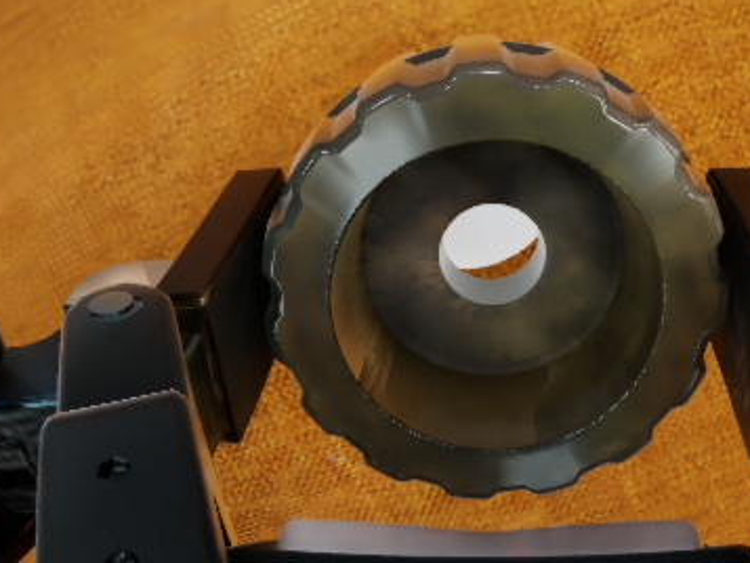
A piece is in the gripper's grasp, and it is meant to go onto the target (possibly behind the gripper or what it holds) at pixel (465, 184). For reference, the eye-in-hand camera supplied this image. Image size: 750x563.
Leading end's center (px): (490, 231)
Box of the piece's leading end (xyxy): [298, 33, 681, 403]
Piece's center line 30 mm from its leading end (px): (497, 302)
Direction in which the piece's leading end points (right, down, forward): [-0.05, -0.26, 0.96]
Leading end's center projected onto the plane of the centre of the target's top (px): (489, 227)
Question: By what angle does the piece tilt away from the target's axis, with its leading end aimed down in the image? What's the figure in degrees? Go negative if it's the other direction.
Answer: -3
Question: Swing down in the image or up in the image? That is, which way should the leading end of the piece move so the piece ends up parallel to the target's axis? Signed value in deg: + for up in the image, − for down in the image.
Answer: -3
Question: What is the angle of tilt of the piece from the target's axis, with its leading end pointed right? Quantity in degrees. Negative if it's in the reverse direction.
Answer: 1
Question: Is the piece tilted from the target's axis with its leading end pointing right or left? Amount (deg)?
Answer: Right, 1°
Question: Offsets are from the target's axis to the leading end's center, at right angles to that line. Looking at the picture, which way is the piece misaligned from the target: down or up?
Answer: Down
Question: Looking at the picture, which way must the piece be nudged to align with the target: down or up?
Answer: Up
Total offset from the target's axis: 8.0 mm
